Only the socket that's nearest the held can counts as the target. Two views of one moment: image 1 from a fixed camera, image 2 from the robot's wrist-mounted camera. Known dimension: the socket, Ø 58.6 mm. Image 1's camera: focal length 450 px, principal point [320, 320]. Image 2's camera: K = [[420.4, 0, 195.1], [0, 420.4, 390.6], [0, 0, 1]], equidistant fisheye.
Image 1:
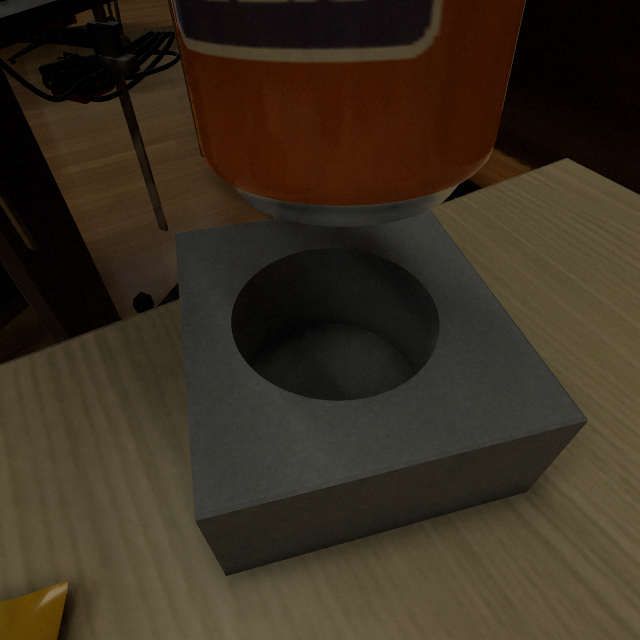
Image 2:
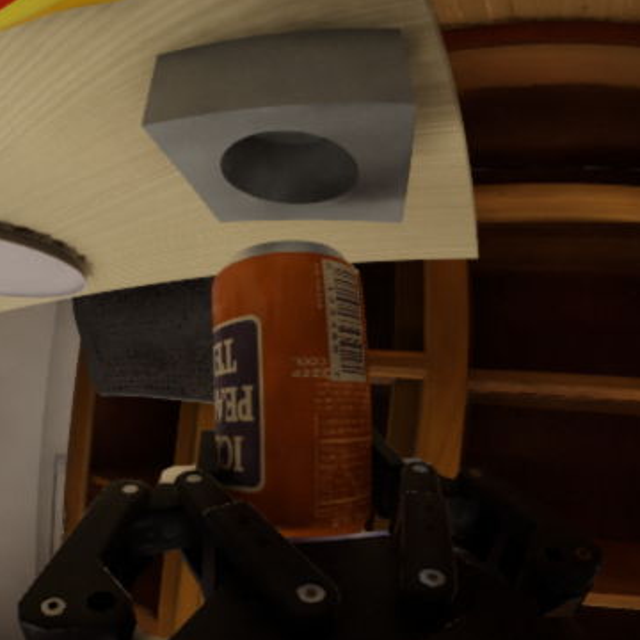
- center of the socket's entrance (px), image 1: [335, 312]
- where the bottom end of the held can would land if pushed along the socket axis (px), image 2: [289, 173]
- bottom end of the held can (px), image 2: [285, 264]
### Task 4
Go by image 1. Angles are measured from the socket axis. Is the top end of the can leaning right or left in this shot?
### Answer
Left.
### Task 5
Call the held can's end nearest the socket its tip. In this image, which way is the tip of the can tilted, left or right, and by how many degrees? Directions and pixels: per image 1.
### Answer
Right, 2 degrees
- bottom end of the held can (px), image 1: [345, 176]
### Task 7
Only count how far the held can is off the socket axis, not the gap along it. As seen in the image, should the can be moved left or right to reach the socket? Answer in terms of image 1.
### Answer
Left
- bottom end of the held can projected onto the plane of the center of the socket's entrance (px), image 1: [338, 312]
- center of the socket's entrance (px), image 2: [289, 172]
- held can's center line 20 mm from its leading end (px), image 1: [345, 72]
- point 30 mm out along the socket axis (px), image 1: [338, 224]
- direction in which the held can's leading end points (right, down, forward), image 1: [0.03, 0.77, 0.64]
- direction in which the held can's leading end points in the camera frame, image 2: [-0.01, -1.00, 0.08]
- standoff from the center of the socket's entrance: 42 mm
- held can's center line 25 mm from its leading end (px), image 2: [289, 325]
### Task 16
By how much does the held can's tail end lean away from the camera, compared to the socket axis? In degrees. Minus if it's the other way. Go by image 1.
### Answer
7
